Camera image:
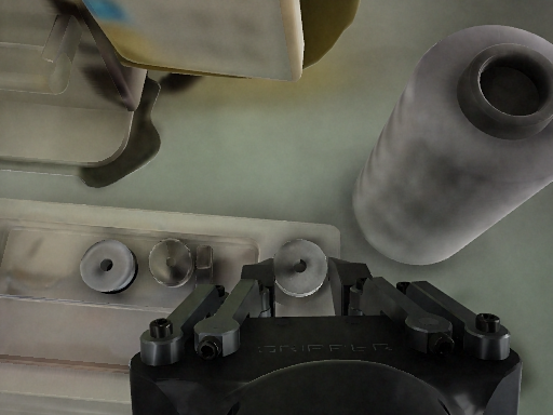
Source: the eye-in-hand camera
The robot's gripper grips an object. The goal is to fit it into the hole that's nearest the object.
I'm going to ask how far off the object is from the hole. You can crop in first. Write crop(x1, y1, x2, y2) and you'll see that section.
crop(240, 210, 370, 340)
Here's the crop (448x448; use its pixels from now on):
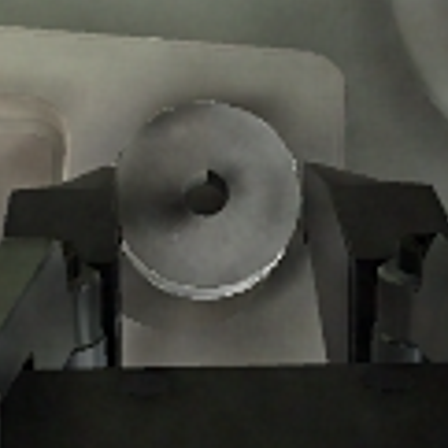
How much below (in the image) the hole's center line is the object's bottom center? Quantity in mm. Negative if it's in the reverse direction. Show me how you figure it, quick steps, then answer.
Bottom at (202, 207), hole at (178, 233)
Gap along the axis ≈ 1.8 mm
Pushed straight in, it lands at (202, 209)
Its miss has a component of 23.6 px up in the image
Scale that way ≈ 7.02 px/mm
Offset = 23.6 / 7.02 = 3.4 mm
Answer: -3.4
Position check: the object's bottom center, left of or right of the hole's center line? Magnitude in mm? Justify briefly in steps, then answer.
Bottom at (202, 207), hole at (178, 233)
Gap along the axis ≈ 1.8 mm
Pushed straight in, it lands at (202, 209)
Its miss has a component of 23.7 px right
Scale that way ≈ 7.07 px/mm
Offset = 23.7 / 7.07 = 3.4 mm
Answer: right, 3.4 mm
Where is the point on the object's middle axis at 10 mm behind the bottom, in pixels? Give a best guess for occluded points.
(205, 194)
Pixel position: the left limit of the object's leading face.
(111, 207)
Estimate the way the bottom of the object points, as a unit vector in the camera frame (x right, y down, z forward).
[0.00, 0.30, 0.95]
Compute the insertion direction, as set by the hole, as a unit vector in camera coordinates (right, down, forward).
[-0.01, 0.30, 0.95]
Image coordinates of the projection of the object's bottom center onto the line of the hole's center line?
(179, 231)
